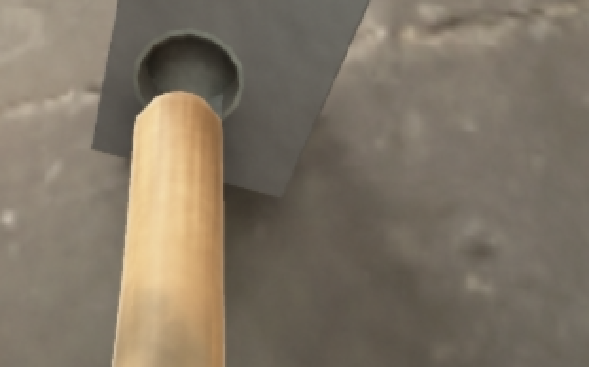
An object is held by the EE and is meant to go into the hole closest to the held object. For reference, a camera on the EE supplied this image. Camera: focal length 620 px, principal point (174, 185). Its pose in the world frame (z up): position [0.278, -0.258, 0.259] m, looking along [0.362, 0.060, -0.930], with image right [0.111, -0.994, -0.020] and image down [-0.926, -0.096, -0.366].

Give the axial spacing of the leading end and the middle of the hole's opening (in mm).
3.8 mm

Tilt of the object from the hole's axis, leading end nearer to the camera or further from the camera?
Nearer

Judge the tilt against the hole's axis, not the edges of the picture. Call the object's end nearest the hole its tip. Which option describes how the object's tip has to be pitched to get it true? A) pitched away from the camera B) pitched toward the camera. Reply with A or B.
A

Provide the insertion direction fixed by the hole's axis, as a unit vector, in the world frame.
[0.85, 0.00, -0.52]

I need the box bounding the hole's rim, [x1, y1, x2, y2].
[138, 34, 238, 125]

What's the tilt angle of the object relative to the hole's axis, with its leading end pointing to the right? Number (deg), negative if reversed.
-7.7

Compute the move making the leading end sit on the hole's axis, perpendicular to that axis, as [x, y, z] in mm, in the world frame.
[5.7, -2.2, 9.4]

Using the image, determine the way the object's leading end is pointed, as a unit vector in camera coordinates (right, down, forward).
[0.00, -0.74, 0.67]

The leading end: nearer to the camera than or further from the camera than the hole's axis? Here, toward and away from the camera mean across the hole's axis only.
Further

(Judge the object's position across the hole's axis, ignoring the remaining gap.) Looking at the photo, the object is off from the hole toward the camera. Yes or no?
No

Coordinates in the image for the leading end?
(178, 117)

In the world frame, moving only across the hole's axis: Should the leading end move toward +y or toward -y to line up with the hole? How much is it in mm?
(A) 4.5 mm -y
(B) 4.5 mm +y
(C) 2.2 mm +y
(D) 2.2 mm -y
D

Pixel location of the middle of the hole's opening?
(187, 82)

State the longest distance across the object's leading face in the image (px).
72 px

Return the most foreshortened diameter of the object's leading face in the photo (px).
54 px

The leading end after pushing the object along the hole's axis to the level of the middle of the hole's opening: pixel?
(179, 111)
